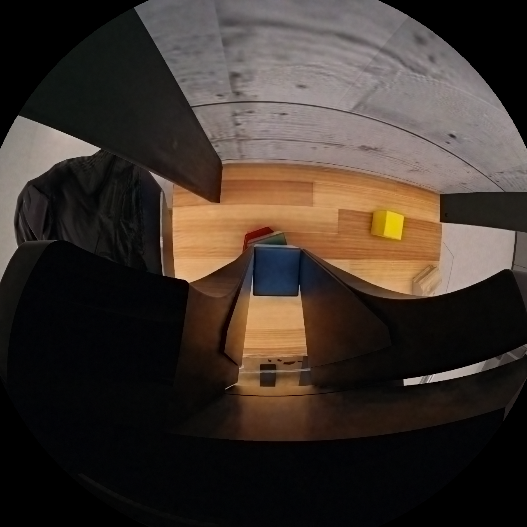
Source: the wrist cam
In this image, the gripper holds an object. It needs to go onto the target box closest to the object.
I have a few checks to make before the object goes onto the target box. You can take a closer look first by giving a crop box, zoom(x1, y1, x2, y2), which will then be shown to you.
zoom(210, 220, 310, 320)
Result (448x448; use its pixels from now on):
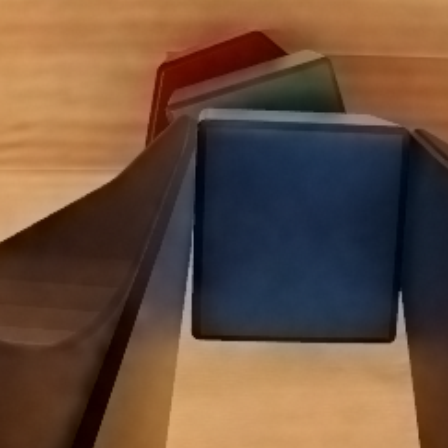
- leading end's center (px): (284, 203)
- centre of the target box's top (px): (271, 161)
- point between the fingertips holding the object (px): (290, 143)
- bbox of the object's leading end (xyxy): [194, 107, 375, 295]
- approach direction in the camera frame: [-0.03, -0.21, 0.98]
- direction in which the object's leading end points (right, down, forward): [-0.03, -0.15, 0.99]

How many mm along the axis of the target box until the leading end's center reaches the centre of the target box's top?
Unclear when looking along the axis: probably 0 to 14 mm. A look from the side would help.
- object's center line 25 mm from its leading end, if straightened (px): (299, 243)
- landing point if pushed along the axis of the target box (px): (281, 197)

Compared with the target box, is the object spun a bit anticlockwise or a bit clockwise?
clockwise

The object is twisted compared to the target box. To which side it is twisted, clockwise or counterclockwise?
Clockwise

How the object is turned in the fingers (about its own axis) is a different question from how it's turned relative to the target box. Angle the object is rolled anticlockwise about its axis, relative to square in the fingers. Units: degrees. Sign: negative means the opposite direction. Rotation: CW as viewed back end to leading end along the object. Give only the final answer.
1

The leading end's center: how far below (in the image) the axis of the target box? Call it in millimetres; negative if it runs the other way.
6

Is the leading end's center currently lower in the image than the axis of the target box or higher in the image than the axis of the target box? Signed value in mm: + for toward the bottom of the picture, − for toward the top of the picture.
6

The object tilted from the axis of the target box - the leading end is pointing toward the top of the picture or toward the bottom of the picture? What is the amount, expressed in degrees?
down, 3°

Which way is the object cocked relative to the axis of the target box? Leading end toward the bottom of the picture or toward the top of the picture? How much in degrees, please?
down, 3°
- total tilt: 3°
